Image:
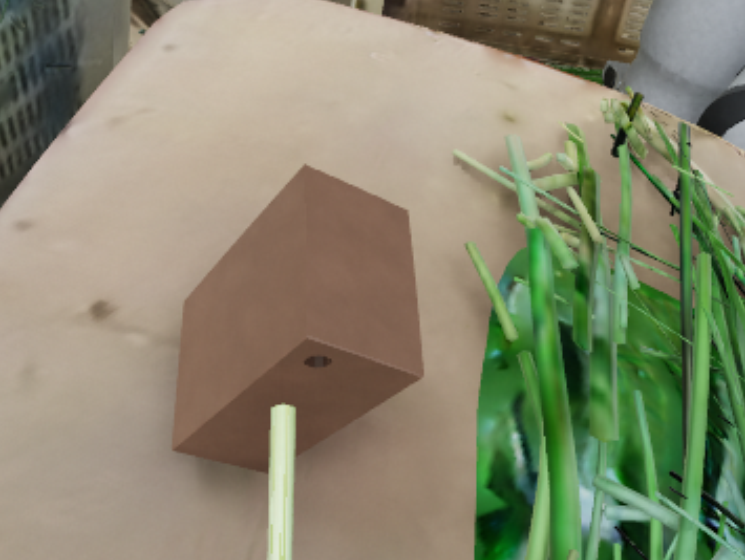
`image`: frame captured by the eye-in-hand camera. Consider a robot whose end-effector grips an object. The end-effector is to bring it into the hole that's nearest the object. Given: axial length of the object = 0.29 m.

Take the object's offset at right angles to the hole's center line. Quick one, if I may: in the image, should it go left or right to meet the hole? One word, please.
right
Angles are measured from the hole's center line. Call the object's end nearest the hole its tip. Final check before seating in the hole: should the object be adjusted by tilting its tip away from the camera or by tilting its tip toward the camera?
It should be adjusted by tilting its tip 7° away from the camera.
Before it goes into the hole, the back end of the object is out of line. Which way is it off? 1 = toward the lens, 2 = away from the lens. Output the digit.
2
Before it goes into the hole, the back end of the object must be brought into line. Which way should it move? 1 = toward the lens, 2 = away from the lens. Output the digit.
1
